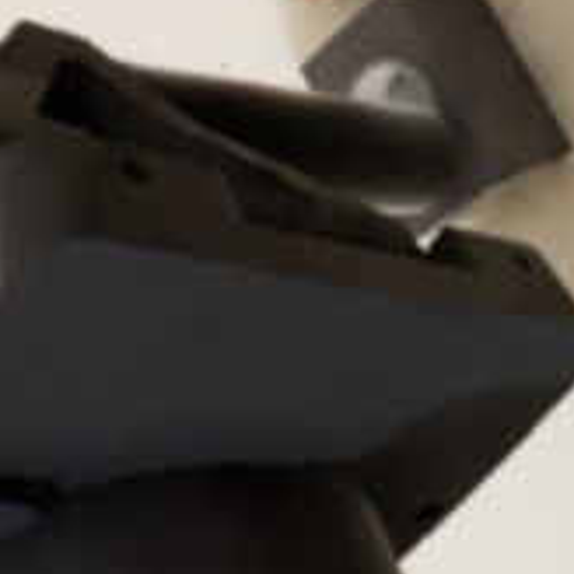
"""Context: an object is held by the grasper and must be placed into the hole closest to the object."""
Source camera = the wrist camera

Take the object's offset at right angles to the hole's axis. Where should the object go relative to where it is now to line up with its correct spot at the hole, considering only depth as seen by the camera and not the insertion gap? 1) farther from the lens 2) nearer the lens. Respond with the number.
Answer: 1

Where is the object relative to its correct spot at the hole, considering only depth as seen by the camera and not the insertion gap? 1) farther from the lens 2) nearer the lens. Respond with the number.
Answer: 2

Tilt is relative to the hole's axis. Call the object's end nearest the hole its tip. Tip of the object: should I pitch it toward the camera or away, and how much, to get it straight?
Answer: Toward, 5°

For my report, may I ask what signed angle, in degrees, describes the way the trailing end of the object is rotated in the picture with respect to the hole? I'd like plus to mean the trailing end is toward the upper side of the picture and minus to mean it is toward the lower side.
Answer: +14°

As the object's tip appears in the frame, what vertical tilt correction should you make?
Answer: Tip tilted up

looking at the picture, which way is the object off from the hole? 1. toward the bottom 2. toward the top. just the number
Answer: 1

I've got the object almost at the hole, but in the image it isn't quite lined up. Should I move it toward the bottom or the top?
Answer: top

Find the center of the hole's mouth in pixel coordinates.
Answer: [392, 118]

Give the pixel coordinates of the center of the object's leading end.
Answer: [413, 160]

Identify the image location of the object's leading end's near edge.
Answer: [456, 149]

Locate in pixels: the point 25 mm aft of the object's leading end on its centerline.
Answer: [353, 155]

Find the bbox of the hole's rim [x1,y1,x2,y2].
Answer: [351, 64, 435, 170]

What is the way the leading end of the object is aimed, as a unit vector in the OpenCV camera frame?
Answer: [0.78, 0.11, 0.62]

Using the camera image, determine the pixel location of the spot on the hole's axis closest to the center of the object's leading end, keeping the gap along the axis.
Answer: [374, 123]

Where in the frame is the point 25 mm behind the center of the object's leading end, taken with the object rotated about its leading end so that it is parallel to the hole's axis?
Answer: [351, 182]

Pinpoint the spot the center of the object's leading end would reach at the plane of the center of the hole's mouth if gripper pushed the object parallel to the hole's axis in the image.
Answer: [431, 154]
